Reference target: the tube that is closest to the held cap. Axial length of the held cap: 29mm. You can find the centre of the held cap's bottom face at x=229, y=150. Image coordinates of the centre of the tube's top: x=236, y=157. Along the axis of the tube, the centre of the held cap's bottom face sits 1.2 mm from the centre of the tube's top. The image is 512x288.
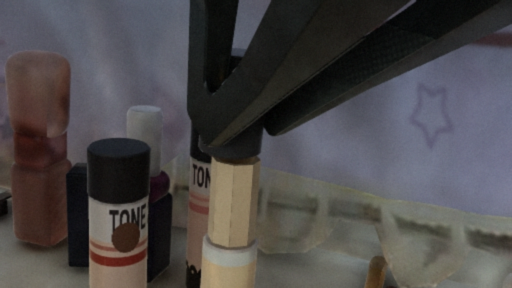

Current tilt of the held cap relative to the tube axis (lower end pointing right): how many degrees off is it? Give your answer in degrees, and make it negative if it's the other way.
-1.0

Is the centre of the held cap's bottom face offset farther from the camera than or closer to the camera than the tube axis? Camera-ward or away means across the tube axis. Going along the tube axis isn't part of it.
farther

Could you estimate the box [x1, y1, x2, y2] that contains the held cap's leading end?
[198, 141, 260, 160]

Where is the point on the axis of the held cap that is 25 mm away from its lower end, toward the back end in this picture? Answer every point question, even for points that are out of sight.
x=236, y=66

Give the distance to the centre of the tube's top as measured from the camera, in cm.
16.1 cm

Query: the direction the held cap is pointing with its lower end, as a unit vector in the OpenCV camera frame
[-0.09, 0.95, 0.29]

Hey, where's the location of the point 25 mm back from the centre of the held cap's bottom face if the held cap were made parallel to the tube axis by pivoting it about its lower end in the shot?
x=235, y=66

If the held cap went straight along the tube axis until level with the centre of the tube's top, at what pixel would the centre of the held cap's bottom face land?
x=229, y=154

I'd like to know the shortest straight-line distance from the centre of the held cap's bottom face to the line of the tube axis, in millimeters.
3.6 mm
